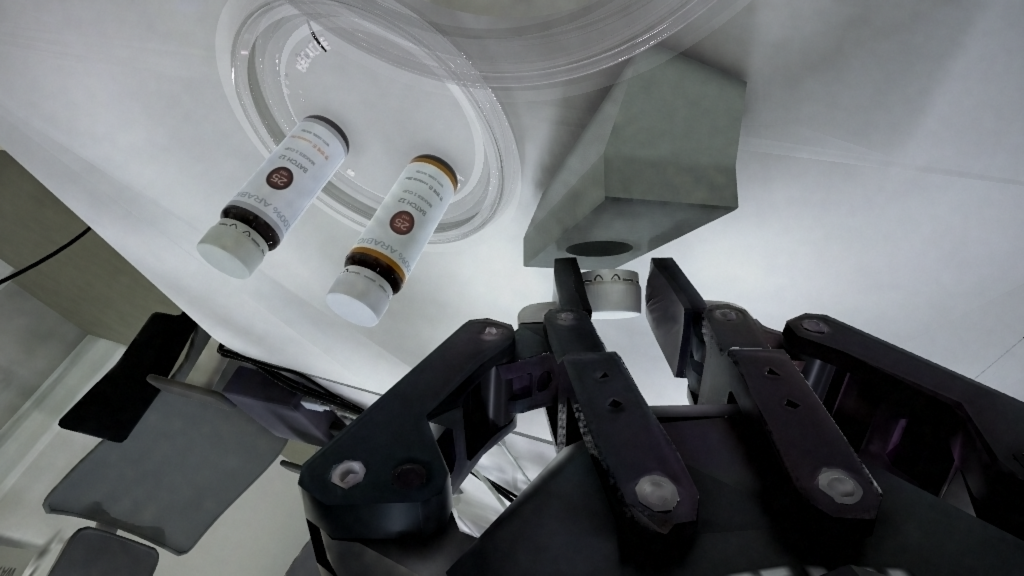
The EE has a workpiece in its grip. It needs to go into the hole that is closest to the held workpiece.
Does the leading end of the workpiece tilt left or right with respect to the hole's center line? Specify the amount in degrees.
0 deg
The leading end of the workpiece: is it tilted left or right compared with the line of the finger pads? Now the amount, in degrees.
Right, 1 deg
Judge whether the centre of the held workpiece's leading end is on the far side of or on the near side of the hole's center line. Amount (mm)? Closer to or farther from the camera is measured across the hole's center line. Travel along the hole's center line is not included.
Near side, 7 mm
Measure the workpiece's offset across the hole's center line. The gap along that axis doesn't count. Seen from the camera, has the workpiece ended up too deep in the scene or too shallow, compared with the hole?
Too shallow
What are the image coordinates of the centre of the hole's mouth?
(598, 249)
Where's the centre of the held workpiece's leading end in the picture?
(606, 275)
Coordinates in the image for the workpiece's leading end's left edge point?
(574, 276)
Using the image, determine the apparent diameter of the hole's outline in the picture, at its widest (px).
68 px
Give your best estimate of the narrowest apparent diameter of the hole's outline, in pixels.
16 px
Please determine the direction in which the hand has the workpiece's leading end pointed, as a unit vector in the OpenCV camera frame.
[0.00, -0.99, 0.16]
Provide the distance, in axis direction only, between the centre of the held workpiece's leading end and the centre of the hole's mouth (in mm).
11 mm
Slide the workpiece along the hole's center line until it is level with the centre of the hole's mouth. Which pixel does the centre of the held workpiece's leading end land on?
(605, 243)
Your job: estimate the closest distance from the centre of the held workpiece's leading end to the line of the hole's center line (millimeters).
8 mm
